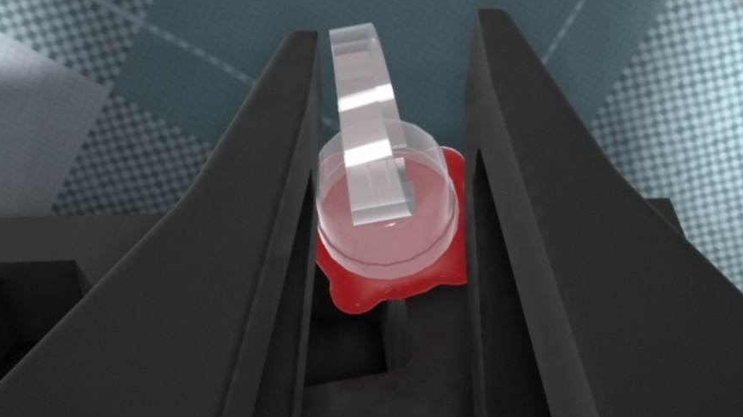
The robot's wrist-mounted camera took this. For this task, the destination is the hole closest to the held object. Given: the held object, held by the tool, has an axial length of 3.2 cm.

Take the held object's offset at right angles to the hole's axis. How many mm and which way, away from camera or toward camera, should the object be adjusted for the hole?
4.6 mm toward the camera.
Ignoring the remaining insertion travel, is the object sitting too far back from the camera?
Yes.
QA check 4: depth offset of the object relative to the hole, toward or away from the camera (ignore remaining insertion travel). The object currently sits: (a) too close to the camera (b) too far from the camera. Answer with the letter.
b
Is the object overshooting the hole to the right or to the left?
right
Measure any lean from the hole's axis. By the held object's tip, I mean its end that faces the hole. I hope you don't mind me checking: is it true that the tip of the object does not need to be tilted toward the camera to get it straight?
No
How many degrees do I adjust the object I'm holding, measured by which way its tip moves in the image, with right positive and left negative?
-12.2°
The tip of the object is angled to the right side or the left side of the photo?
It is angled to the right side.
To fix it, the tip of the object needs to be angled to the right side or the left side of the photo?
It needs to be angled to the left side.
